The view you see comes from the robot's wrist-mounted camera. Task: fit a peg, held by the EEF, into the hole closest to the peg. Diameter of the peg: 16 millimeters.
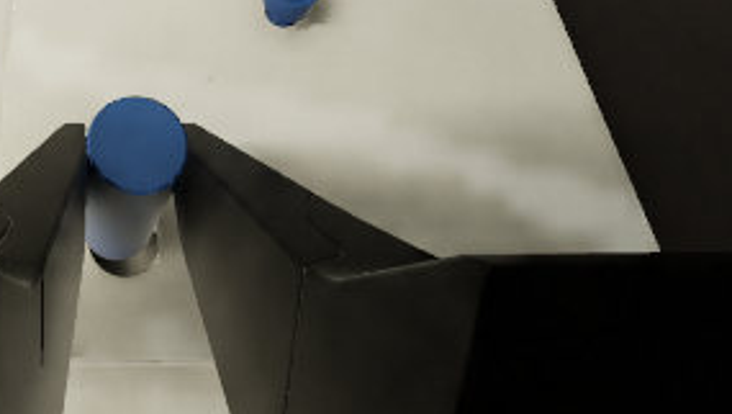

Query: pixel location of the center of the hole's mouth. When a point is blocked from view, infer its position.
(124,236)
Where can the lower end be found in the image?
(116,222)
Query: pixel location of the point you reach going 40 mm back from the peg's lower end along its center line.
(132,161)
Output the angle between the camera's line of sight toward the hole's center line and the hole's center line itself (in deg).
9 degrees
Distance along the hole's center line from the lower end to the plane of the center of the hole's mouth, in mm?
Unclear from nearly end-on: roughly 0 to 10 mm. A side view would help.
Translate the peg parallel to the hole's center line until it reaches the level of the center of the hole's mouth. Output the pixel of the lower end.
(116,226)
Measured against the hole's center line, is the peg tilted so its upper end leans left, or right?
Right
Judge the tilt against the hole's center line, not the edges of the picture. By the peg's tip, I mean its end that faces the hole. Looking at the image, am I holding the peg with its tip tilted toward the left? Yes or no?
Yes
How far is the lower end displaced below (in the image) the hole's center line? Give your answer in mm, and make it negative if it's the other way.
-2.1
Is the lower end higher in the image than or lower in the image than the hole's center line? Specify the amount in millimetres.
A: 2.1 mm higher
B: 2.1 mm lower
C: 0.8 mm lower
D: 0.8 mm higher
A
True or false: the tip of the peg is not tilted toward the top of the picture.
True
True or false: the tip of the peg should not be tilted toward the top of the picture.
False
